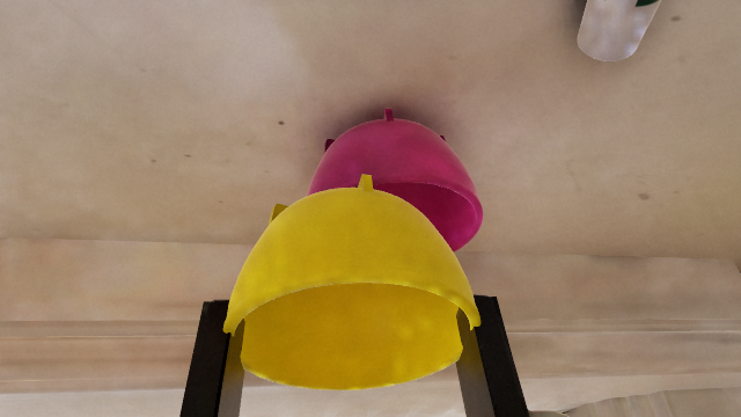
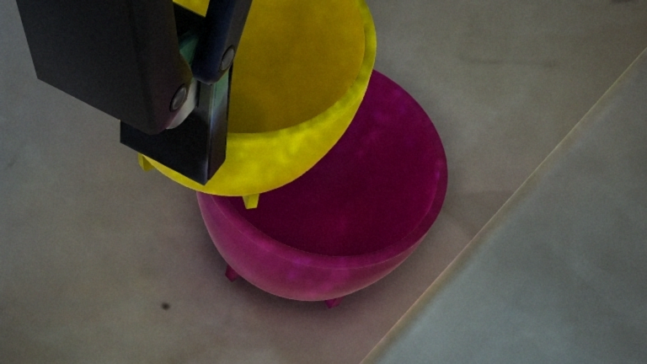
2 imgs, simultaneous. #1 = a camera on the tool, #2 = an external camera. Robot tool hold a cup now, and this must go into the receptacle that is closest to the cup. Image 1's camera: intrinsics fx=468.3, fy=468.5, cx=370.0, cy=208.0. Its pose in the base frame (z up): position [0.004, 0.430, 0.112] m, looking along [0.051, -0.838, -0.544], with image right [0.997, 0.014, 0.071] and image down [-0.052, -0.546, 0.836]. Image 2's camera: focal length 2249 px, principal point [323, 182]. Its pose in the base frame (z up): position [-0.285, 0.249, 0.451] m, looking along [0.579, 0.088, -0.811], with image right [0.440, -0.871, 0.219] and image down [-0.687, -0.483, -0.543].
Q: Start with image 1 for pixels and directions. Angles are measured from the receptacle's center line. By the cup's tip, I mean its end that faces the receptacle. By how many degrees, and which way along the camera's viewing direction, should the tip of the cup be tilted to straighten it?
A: 8° toward the camera
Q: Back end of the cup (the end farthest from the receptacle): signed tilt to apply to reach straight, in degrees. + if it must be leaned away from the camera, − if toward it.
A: 8°
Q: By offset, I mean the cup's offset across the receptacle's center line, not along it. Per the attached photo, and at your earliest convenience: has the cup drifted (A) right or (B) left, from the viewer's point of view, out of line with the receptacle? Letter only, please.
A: B
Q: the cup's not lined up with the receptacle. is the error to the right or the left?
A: to the left
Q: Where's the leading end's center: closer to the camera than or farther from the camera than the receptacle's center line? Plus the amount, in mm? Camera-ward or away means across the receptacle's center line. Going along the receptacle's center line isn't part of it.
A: closer, 21.0 mm
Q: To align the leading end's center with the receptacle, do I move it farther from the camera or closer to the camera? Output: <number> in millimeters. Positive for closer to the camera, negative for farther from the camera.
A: -21.0
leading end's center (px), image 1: [349, 228]
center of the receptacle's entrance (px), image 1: [393, 231]
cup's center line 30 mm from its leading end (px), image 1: [353, 328]
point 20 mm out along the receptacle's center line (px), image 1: [399, 288]
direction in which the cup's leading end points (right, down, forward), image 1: [-0.06, -0.76, 0.65]
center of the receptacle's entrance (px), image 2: [325, 154]
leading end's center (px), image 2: [227, 130]
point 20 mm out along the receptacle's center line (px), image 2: [344, 105]
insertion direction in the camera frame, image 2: [-0.22, 0.54, 0.81]
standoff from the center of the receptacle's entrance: 9.9 mm
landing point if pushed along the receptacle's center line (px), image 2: [219, 155]
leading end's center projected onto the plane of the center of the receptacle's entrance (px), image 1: [347, 199]
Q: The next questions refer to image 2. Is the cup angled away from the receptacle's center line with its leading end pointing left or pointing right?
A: right
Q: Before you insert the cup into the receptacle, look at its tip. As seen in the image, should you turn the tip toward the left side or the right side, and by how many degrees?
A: The left side, 7 degrees
